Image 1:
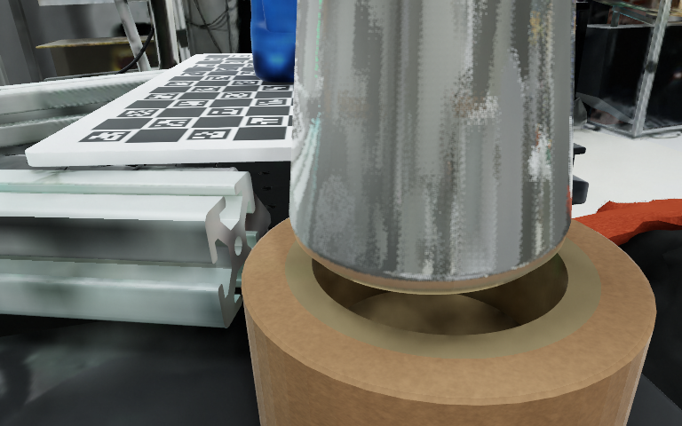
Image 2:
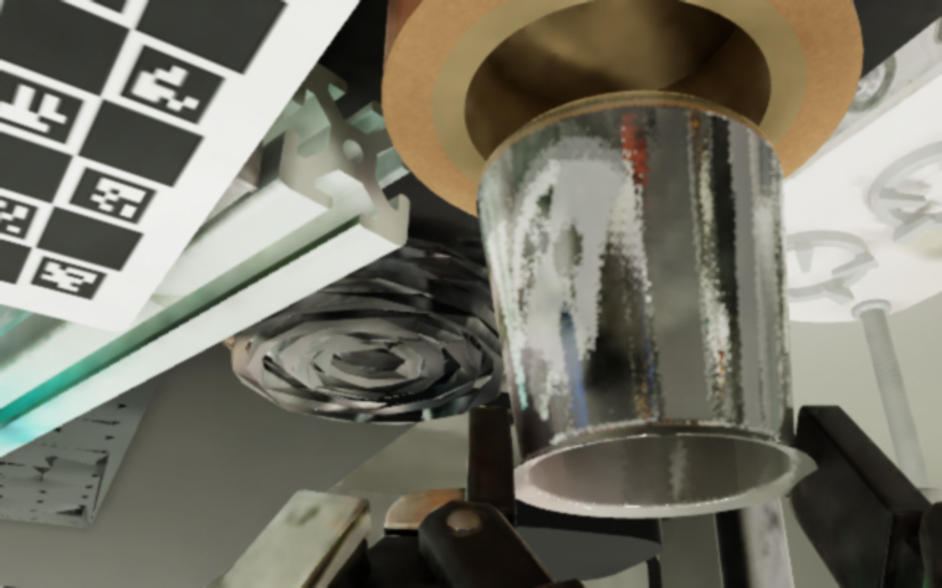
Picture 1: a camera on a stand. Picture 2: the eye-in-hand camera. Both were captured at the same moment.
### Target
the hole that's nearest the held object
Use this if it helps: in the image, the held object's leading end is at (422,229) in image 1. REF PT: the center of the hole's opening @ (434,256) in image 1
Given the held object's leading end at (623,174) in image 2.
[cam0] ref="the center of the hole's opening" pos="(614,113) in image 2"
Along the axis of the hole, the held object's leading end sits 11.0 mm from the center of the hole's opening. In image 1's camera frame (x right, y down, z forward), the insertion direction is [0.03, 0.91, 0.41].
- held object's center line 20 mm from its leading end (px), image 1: (423,150)
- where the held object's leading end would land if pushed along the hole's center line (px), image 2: (619,134)
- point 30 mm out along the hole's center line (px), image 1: (439,145)
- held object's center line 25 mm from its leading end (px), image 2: (631,275)
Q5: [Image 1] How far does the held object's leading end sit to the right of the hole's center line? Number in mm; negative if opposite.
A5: -3.1
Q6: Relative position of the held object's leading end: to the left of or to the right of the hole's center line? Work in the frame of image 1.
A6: left
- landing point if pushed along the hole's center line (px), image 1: (421,268)
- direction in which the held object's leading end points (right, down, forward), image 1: [0.06, 0.90, 0.43]
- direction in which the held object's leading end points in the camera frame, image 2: [0.01, -0.89, 0.46]
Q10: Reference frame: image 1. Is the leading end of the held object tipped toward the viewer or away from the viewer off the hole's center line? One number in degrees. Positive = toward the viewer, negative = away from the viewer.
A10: -1
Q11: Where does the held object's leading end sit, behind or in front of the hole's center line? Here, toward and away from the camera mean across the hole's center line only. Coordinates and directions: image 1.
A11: in front
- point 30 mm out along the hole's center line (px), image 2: (625,229)
